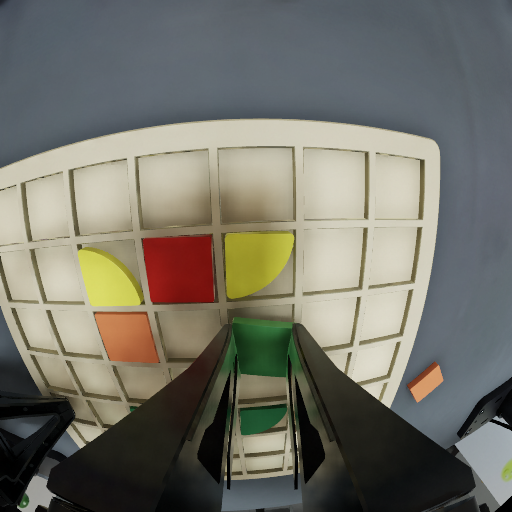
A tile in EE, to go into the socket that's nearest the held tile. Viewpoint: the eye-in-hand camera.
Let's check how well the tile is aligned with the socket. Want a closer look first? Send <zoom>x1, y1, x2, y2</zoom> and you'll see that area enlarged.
<zoom>190, 280, 320, 410</zoom>
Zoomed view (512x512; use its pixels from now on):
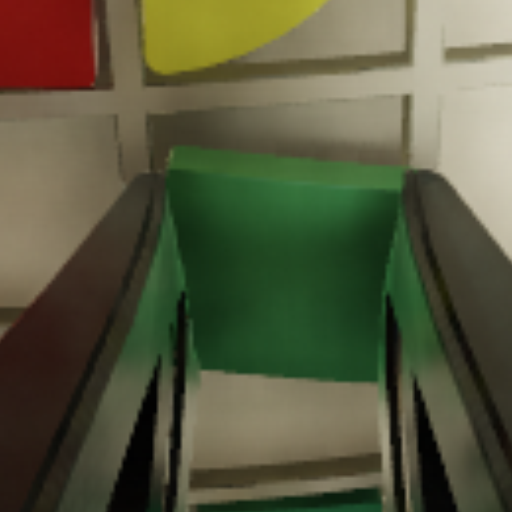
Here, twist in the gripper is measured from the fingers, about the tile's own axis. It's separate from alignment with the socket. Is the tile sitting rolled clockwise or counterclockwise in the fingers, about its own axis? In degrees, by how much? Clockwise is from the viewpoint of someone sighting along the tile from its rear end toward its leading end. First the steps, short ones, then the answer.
Across its leading end, its midline runs from (163, 246) to (404, 268)
Square in the fingers, that would run from (163, 258) to (405, 255)
So it's rolled about 7° clockwise
Answer: Clockwise, 7°
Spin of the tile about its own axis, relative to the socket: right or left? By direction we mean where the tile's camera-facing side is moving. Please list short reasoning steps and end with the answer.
Across its leading end, its midline runs from (163, 246) to (404, 268)
Matched to the socket, that would run from (163, 259) to (405, 254)
So it's rolled about 8° right
Answer: Right
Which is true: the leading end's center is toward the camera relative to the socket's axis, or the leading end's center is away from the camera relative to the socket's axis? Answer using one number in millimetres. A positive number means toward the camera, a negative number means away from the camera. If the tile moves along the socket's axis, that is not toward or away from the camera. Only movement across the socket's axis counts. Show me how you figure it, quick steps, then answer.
Leading end at (284, 259), socket at (283, 215)
Gap along the axis ≈ 3.3 mm
Pushed straight in, it lands at (280, 241)
Its miss has a component of 24.2 px away from the camera
Scale that way ≈ 7.62 px/mm
Offset = 24.2 / 7.62 = 3.2 mm
Answer: -3.2
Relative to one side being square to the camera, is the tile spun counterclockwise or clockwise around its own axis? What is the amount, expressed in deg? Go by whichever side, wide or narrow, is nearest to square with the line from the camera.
Clockwise, 7°
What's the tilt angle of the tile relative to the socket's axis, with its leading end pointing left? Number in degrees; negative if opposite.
-6
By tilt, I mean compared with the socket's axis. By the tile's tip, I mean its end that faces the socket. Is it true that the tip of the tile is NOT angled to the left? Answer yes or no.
yes
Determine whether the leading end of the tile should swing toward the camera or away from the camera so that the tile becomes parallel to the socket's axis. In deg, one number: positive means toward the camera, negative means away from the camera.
+2
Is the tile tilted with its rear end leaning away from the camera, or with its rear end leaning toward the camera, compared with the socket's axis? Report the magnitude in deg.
Toward, 2°
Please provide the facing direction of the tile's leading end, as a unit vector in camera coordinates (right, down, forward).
[0.02, -0.26, 0.96]
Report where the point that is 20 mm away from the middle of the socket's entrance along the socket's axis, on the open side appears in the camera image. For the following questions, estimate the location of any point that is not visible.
(310, 338)
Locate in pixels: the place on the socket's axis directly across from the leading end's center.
(287, 233)
